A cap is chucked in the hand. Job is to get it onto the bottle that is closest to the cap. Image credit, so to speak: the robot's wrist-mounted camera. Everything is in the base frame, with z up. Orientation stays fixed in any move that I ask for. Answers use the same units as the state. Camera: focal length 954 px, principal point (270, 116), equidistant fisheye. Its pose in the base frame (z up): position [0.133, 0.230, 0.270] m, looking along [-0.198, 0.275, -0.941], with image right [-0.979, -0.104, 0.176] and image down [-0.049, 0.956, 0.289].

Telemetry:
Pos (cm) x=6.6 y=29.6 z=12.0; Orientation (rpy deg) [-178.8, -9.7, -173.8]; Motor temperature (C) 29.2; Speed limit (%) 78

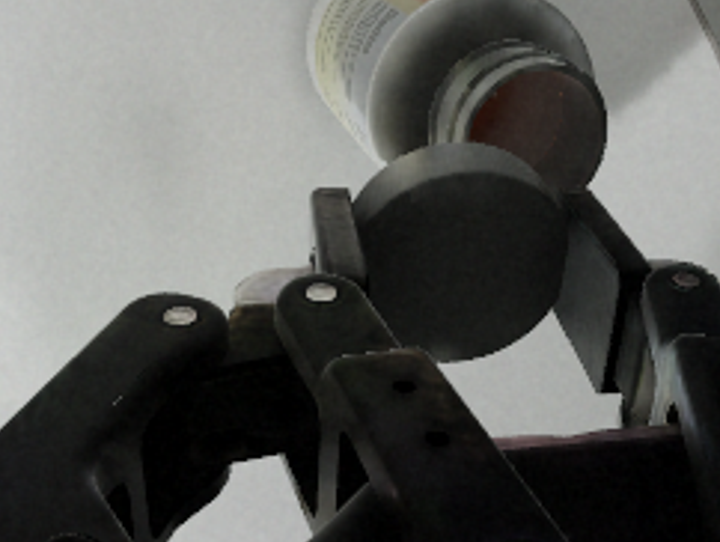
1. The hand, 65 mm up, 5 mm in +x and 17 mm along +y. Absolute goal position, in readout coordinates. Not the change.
x=7.1 y=31.3 z=18.5
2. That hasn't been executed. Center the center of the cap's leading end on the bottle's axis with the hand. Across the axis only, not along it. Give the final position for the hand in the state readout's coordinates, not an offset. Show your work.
Now at x=6.6 y=29.6 z=12.0
Move by x=-2.6 y=-1.2 z=0.0
x: 6.6 - 2.6 = 4.0
y: 29.6 - 1.2 = 28.4
z: 12.0 + 0.0 = 12.0
=> x=4.0 y=28.4 z=12.0
